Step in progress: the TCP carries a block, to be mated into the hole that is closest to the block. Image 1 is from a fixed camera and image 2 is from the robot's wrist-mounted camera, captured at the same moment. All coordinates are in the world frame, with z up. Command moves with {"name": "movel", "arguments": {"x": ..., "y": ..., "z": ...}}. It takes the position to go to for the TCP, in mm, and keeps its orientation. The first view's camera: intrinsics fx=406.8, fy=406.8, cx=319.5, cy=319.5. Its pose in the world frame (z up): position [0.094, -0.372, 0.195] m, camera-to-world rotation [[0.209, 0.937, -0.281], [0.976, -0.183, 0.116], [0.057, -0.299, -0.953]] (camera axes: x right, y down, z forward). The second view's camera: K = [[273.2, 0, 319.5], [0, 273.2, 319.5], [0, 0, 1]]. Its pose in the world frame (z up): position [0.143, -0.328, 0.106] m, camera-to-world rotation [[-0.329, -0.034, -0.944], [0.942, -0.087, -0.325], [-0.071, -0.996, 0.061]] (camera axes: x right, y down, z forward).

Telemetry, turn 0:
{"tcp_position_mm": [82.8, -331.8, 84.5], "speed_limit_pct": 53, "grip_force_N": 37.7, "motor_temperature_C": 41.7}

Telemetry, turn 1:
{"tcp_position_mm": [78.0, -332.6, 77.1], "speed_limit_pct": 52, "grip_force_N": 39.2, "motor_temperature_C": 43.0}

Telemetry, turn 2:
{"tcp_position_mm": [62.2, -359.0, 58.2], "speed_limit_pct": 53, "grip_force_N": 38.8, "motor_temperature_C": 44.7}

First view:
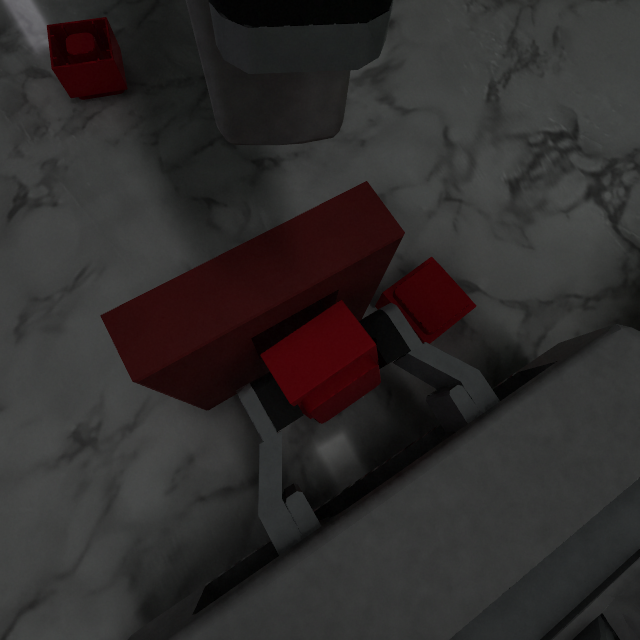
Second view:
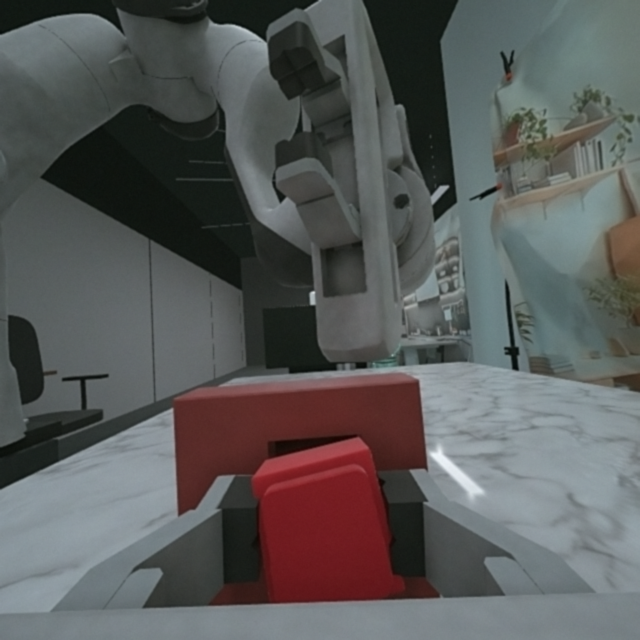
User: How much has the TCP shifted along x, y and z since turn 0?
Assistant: [-20.6, -27.2, -26.3]
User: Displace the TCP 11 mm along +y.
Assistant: {"name": "movel", "arguments": {"x": 62.2, "y": -348.0, "z": 58.2}}
